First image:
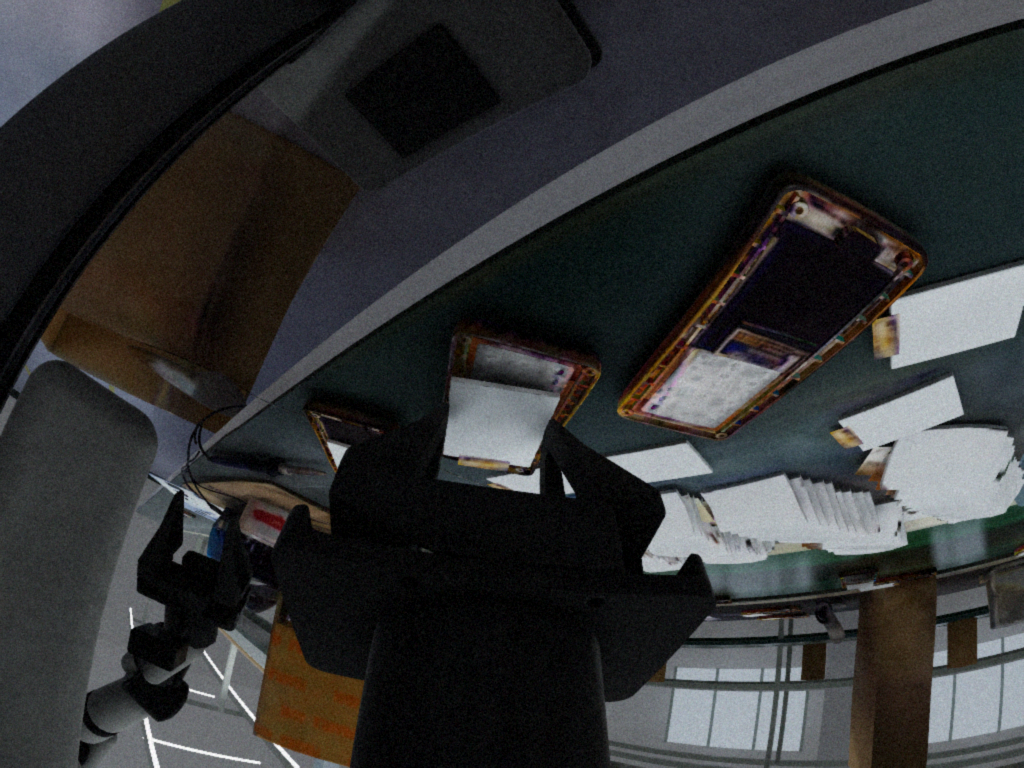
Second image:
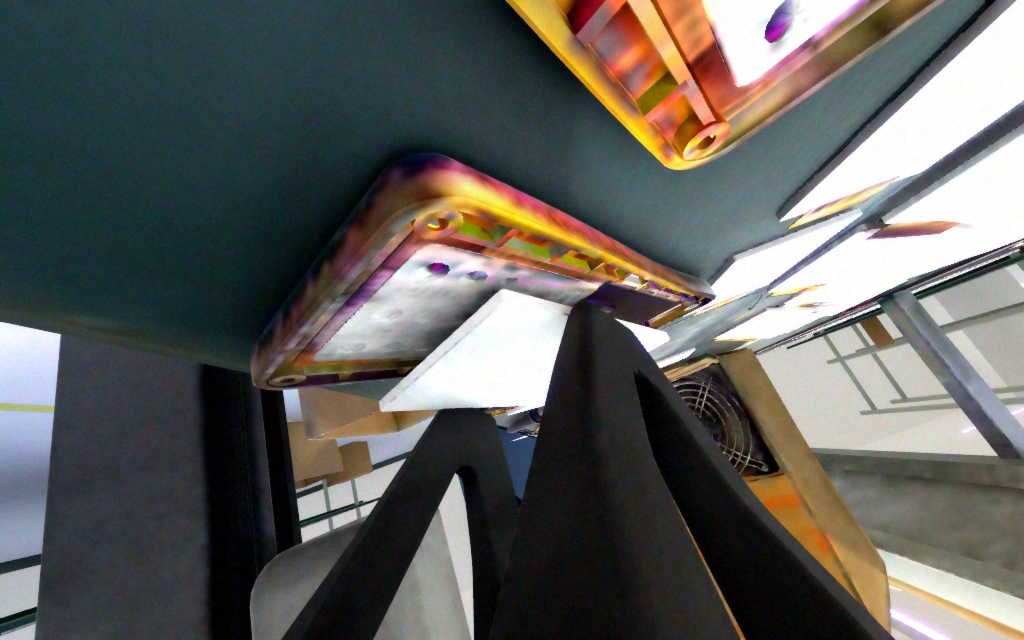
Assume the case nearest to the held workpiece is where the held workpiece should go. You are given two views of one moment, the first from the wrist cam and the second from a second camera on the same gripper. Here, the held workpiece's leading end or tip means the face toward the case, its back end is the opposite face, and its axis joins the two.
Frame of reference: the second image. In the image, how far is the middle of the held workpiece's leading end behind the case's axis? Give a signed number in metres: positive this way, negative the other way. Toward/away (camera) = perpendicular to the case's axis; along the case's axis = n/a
-0.0082

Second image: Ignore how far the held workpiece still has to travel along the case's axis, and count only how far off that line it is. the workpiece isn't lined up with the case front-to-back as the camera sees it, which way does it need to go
back, away from the camera

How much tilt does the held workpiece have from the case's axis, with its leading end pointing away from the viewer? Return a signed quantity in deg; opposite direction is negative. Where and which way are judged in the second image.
9

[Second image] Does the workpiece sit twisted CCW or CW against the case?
It sits twisted 2° CCW.
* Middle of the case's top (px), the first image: (500, 421)
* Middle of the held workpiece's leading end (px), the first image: (495, 425)
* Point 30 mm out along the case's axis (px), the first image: (487, 484)
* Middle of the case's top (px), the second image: (559, 330)
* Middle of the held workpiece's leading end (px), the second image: (536, 362)
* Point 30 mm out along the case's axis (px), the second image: (607, 446)
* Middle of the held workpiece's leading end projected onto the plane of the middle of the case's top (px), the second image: (526, 333)
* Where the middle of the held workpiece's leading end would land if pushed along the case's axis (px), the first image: (498, 409)

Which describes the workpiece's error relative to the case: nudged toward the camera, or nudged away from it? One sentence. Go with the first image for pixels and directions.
It's nudged toward the camera.

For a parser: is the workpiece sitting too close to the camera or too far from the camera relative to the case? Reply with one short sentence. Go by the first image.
It is too close to the camera.
